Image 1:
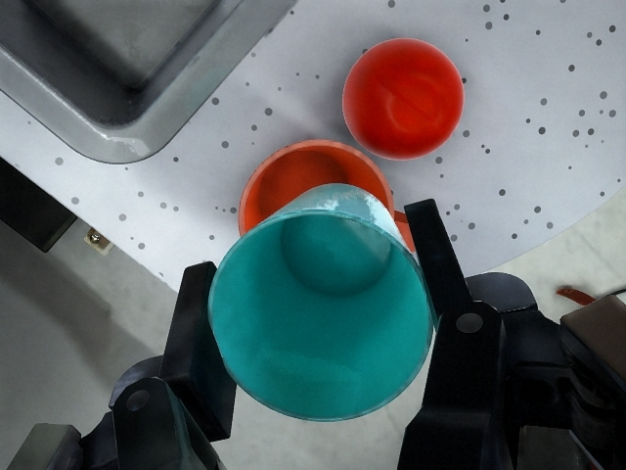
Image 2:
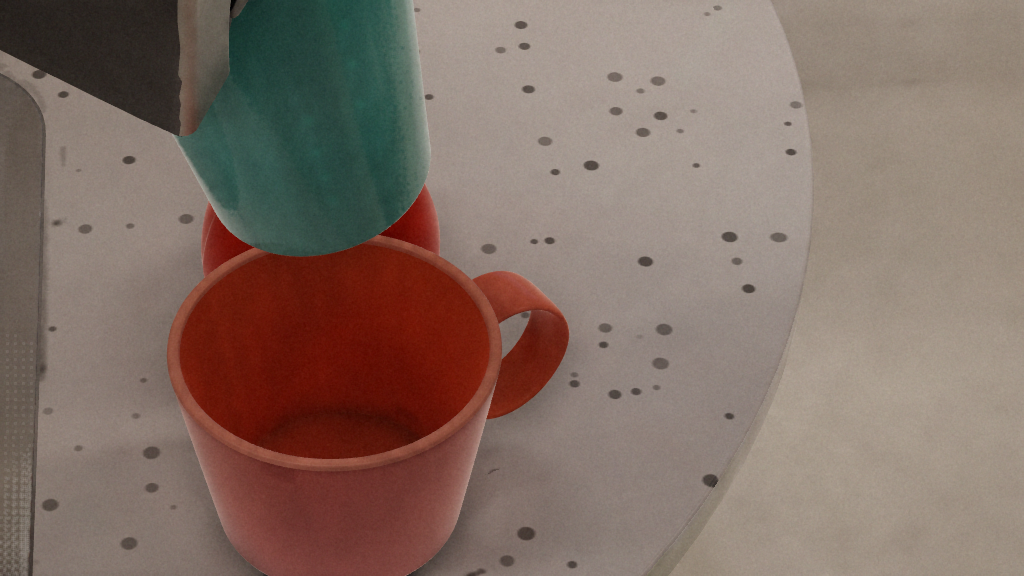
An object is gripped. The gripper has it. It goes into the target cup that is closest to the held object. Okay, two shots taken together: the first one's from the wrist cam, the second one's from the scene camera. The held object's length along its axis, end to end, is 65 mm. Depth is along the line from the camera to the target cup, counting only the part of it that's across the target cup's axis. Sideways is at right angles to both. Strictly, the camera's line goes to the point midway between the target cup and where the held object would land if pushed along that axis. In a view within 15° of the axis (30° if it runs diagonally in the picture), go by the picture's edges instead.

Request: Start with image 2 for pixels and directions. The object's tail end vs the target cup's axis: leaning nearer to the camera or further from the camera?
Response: Nearer

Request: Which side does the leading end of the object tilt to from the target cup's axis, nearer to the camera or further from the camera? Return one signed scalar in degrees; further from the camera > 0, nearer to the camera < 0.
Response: 8

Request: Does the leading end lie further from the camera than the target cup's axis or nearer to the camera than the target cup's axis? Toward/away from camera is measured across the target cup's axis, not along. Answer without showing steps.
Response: Further

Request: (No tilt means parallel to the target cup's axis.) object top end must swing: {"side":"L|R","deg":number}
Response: {"side":"R","deg":10}

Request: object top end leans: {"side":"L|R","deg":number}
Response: {"side":"L","deg":10}
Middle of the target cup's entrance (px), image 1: [317, 219]
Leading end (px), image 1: [337, 241]
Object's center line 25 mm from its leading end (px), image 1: [332, 264]
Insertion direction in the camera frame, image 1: [-0.14, -0.28, 0.95]
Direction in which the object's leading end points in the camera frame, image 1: [0.09, -0.25, 0.96]
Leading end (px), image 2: [320, 171]
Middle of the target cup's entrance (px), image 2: [334, 342]
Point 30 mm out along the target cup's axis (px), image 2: [330, 214]
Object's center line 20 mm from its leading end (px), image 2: [294, 90]
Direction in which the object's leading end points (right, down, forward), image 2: [0.14, 0.60, 0.79]
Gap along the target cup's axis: 37.5 mm
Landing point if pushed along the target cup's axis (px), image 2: [326, 333]
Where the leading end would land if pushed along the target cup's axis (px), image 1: [319, 212]

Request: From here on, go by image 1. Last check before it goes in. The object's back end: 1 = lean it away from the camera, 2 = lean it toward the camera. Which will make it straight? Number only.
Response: 1

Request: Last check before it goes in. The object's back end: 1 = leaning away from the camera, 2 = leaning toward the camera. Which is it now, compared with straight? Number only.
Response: 2
